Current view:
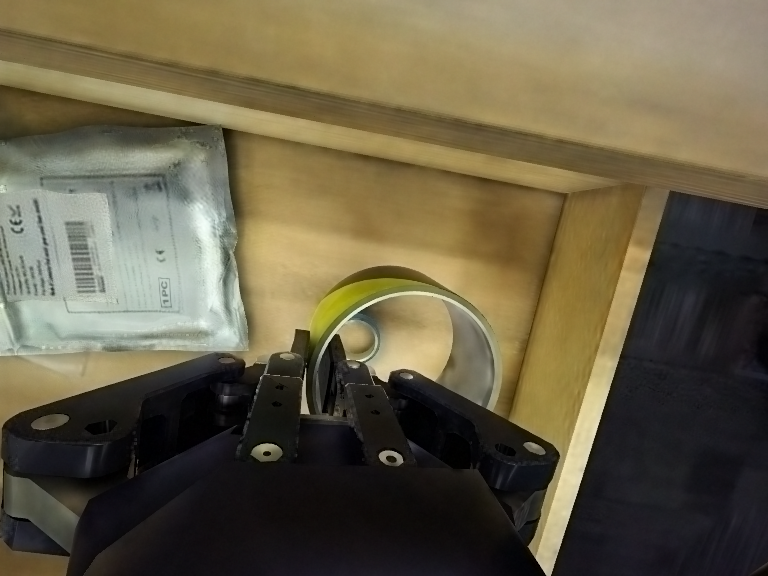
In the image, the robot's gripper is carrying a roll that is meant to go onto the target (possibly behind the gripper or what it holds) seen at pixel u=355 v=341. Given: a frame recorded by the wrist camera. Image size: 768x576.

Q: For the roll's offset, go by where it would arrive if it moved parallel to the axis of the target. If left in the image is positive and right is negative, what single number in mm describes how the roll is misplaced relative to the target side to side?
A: -19.1 mm
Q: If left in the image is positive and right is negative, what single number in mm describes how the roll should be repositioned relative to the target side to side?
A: +19.1 mm
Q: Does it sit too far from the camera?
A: No.
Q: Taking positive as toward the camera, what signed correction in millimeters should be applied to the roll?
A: -18.8 mm
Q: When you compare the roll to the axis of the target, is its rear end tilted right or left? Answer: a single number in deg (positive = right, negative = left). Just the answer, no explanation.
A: 9.9
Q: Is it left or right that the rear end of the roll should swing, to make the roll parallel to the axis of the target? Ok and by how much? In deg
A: left, 9.9 deg
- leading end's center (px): [386, 341]
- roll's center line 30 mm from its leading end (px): [397, 363]
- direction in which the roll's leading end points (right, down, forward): [-0.18, -0.20, 0.96]
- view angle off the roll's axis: 22.6 deg
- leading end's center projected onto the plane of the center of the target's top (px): [385, 318]
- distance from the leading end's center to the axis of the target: 26.8 mm
